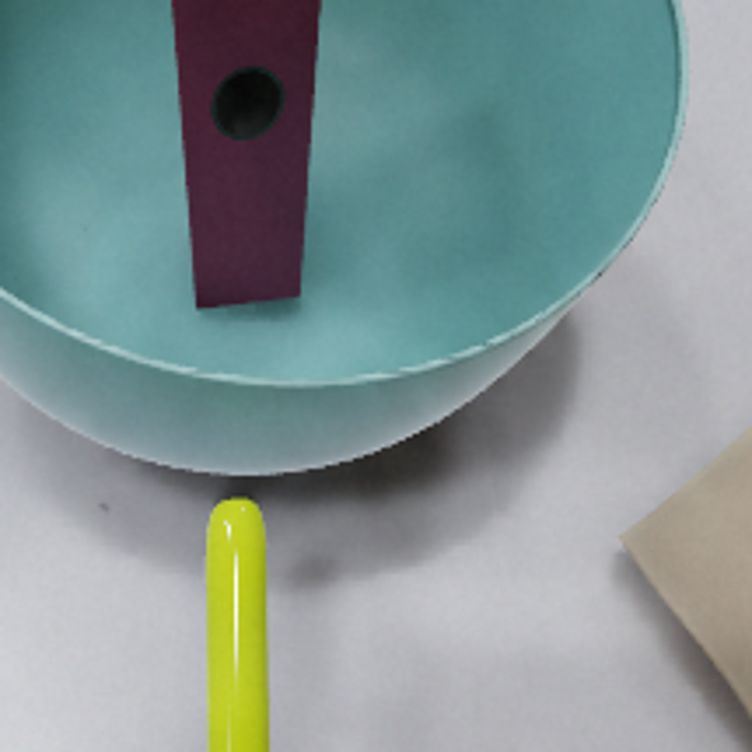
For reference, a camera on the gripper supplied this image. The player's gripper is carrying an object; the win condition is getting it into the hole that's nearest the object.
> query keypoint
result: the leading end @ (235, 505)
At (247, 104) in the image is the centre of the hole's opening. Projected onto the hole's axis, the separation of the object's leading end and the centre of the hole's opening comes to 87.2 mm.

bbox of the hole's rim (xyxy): [215, 71, 279, 135]
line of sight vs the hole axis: 38 degrees
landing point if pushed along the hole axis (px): (222, 145)
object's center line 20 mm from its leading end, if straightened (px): (239, 600)

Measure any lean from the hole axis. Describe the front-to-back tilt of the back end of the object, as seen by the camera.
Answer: Leaning away from the camera

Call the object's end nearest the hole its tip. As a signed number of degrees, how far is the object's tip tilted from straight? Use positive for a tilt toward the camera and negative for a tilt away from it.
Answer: +10°

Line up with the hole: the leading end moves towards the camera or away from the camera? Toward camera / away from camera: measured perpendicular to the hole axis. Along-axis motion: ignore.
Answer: towards

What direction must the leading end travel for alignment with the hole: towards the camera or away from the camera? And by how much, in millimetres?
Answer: 7.8 mm towards
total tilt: 10 degrees
